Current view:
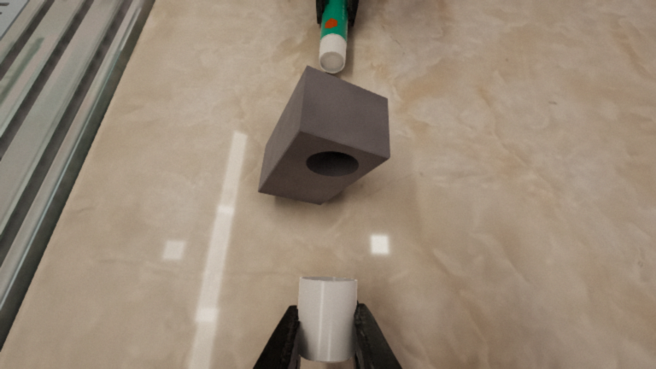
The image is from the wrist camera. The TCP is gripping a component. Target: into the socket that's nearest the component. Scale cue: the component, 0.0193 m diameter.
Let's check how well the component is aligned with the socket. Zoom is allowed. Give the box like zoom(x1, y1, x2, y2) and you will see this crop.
zoom(90, 19, 440, 369)
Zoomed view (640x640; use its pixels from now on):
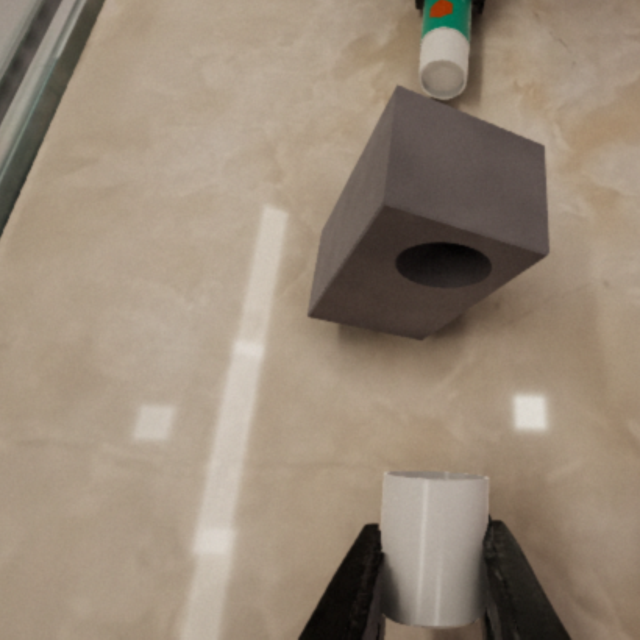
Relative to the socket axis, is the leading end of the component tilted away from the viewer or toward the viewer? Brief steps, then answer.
Leading end at (436, 475)
20 mm back along its center line: (431, 596)
If it were straight, that would be at (429, 600)
The difference has a component of 2.6 px away from the viewer
At about 0.88 px/mm, that's 2.6 / 0.88 = 3.0 mm
Its tail end leans asin(3.0 / 20) = 9° that way, so its leading end points toward the viewer
Answer: Toward
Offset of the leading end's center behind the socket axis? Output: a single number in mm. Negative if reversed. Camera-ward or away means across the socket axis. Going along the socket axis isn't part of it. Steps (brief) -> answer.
Leading end at (436, 475), socket at (443, 267)
Gap along the axis ≈ 42.5 mm
Pushed straight in, it lands at (446, 270)
Its miss has a component of 3.2 px away from the viewer
Scale that way ≈ 2.13 px/mm
Offset = 3.2 / 2.13 = 1.5 mm
Answer: 1.5
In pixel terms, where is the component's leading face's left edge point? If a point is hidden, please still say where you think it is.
(383, 472)
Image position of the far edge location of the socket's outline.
(442, 288)
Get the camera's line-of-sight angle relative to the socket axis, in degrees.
62
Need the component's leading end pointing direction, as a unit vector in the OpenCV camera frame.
[0.04, -0.96, 0.26]
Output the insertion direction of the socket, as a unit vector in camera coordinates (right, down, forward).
[0.05, -0.91, 0.40]
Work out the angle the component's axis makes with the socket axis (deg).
8
